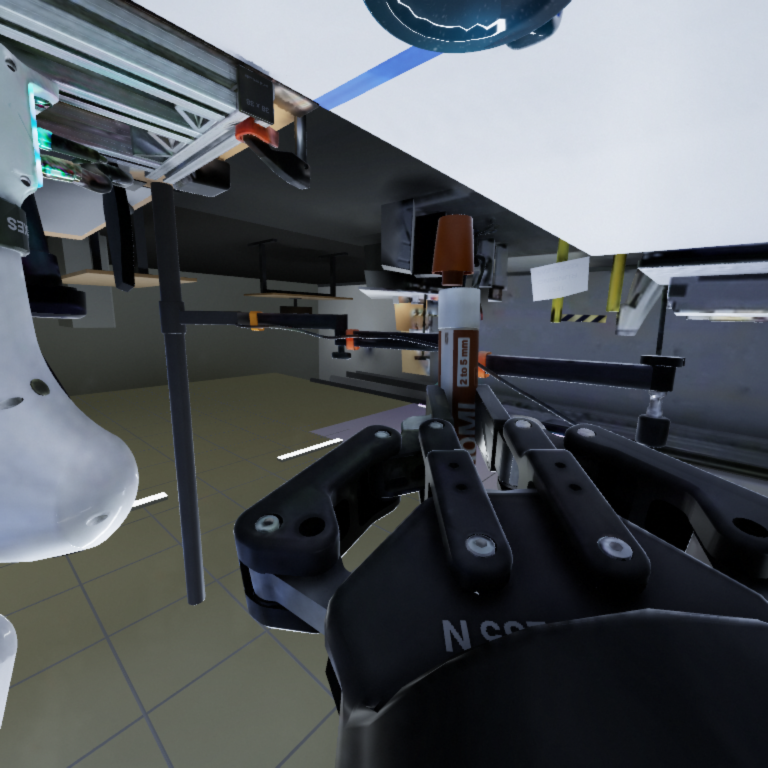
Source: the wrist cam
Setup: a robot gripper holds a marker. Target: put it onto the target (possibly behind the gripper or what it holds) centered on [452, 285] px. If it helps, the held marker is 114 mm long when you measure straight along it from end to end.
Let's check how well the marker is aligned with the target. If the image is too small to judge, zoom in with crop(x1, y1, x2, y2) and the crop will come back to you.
crop(410, 280, 510, 380)
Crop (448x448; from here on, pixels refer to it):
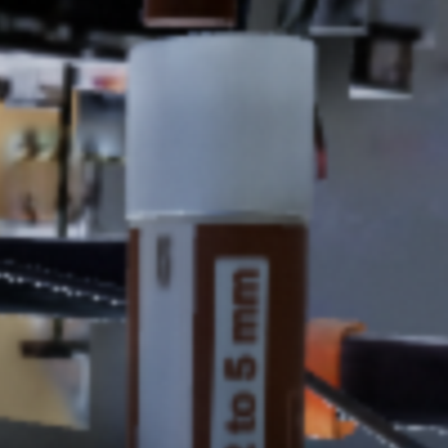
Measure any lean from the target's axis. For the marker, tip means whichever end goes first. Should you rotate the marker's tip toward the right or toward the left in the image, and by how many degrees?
Toward the right, 2°
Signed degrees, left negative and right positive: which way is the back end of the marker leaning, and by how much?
+2°
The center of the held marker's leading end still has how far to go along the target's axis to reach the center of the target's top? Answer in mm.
2.7 mm
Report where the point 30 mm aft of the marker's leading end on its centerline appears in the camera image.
(215, 356)
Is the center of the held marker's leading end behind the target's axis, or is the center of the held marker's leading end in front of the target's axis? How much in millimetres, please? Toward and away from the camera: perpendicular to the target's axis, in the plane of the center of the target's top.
Unclear from this view: somewhere between 22.0 mm in front and 1.0 mm behind. I'd look again from closer, or from another side.
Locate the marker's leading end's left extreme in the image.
(127, 50)
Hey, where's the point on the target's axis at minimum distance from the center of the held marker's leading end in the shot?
(187, 50)
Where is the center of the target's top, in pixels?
(188, 23)
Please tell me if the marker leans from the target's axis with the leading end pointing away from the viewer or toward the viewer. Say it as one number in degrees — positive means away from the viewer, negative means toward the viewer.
5
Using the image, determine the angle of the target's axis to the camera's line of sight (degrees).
85 deg
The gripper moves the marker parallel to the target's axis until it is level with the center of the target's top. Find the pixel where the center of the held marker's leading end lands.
(222, 18)
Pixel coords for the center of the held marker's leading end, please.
(220, 47)
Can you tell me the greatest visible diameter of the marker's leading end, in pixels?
187 px
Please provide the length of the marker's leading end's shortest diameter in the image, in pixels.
28 px
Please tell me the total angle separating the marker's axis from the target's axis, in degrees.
5 deg
